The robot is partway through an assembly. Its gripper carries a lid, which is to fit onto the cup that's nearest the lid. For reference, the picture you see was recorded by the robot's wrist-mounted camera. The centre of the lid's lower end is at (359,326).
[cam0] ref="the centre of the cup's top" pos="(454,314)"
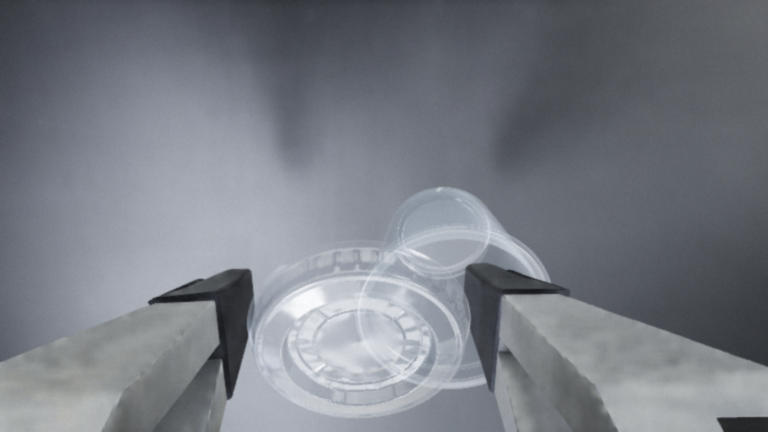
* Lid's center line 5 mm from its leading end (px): (359,344)
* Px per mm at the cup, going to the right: 4.6
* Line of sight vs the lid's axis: 46°
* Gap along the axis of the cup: 4.4 mm
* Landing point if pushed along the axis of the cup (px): (359,314)
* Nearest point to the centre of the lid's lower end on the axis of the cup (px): (456,326)
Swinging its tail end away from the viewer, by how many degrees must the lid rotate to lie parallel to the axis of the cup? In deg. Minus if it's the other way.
-9
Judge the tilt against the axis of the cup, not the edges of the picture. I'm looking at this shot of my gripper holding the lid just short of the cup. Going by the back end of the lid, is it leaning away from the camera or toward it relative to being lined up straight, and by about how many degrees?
Away from the camera, 9°
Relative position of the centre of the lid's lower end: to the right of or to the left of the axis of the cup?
Left
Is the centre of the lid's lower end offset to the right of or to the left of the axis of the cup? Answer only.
Left
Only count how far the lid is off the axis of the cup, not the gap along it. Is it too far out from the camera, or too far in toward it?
Too far in toward the camera, 1.6 mm.
